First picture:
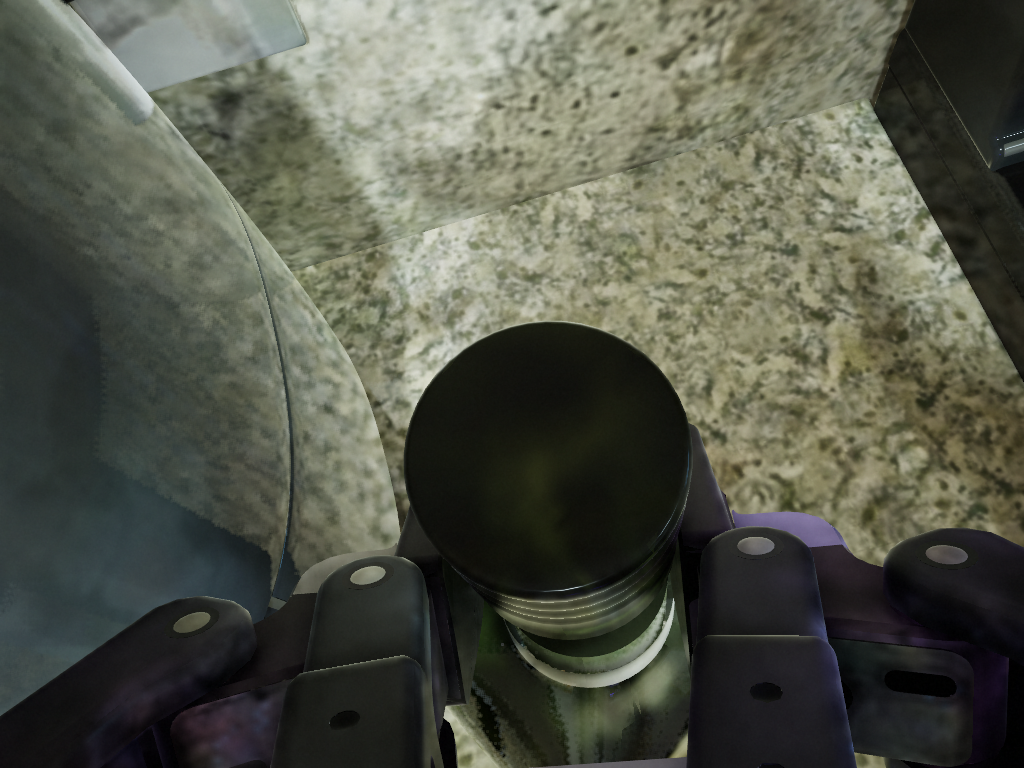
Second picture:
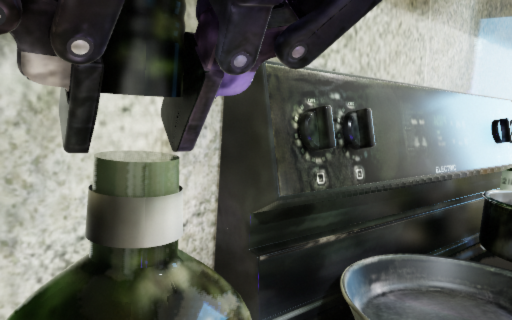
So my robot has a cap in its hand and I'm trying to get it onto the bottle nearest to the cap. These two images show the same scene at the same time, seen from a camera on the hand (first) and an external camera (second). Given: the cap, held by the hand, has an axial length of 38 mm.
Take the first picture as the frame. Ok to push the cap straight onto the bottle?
No. Shift the cap 1 mm to the right and 2 mm toward the bottom of the picture. Then slide it straight on.
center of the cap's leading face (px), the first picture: (567, 528)
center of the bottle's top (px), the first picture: (581, 569)
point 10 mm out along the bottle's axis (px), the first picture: (579, 556)
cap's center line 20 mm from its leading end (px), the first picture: (557, 493)
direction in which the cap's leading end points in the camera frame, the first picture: [0.12, 0.36, 0.93]
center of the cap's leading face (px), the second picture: (135, 93)
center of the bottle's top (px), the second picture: (137, 155)
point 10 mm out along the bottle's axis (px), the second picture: (138, 125)
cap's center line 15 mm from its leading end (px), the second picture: (136, 46)
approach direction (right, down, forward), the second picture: [-0.07, 0.99, 0.14]
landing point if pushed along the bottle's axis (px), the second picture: (133, 155)
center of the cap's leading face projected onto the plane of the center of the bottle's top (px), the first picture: (574, 558)
